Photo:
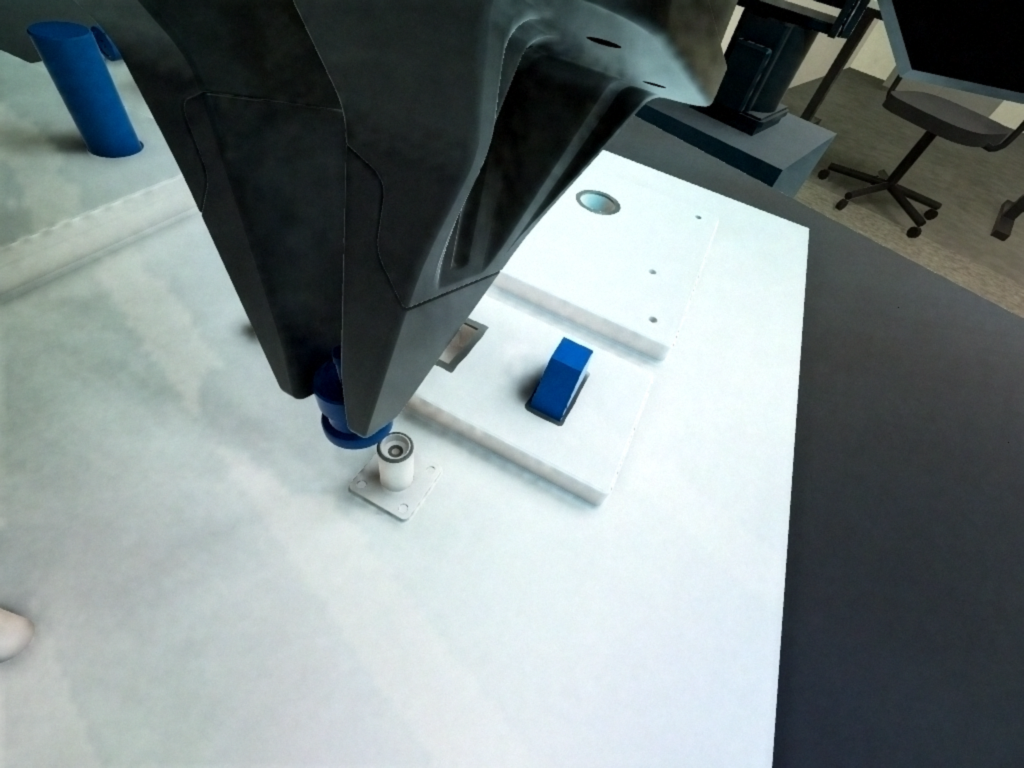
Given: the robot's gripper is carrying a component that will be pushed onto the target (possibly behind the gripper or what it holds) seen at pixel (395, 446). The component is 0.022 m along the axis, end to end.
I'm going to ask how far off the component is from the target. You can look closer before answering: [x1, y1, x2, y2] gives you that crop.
[240, 340, 430, 530]
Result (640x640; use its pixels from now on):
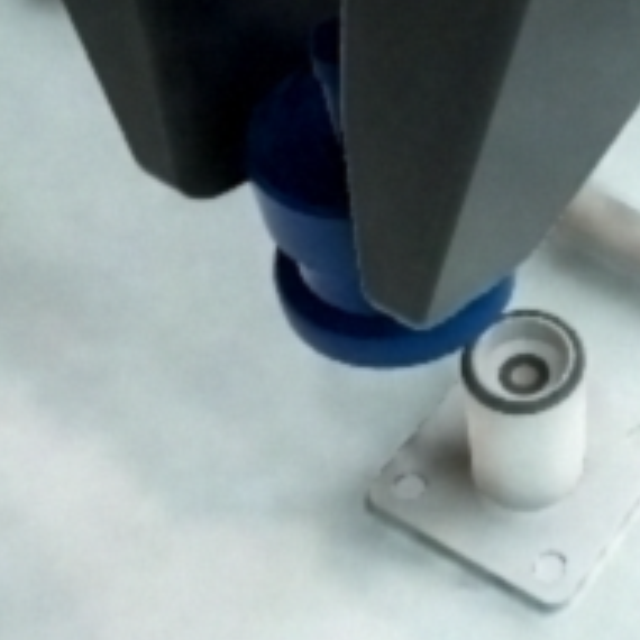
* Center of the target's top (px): (523,357)
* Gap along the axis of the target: 8.0 mm
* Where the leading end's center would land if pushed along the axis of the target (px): (411,346)
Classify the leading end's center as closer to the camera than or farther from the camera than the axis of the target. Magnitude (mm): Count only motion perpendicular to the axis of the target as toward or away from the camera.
Farther, 2.1 mm
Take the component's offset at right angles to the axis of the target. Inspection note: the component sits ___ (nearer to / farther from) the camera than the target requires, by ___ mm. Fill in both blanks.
Farther from, 2.1 mm
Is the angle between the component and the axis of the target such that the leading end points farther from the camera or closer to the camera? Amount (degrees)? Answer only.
Closer, 3 deg
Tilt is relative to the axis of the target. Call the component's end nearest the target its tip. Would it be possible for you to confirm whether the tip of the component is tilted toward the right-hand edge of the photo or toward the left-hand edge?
It is tilted toward the right-hand edge.
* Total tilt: 5 deg
